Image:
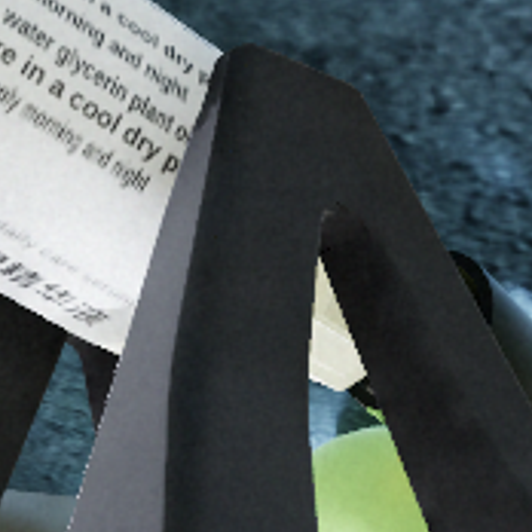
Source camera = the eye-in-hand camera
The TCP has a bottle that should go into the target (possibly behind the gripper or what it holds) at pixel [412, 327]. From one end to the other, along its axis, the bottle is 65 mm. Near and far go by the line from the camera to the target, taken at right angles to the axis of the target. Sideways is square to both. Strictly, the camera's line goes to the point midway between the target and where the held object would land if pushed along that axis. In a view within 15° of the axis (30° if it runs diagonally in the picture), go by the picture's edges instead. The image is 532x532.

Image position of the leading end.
[354, 323]
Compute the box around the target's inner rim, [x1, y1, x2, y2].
[347, 260, 480, 398]
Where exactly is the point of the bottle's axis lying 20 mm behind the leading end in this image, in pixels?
[200, 224]
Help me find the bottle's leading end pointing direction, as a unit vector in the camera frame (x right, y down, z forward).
[0.75, 0.53, 0.39]
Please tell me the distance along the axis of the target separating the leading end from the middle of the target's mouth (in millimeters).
6.3
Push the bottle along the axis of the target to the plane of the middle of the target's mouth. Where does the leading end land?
[391, 355]
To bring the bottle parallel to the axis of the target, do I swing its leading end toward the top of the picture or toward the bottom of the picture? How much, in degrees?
7.4° down
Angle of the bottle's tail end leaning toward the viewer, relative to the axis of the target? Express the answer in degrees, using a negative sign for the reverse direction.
-5.0
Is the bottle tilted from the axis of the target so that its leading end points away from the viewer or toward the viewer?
toward
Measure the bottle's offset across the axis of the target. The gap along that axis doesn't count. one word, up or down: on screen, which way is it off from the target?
down
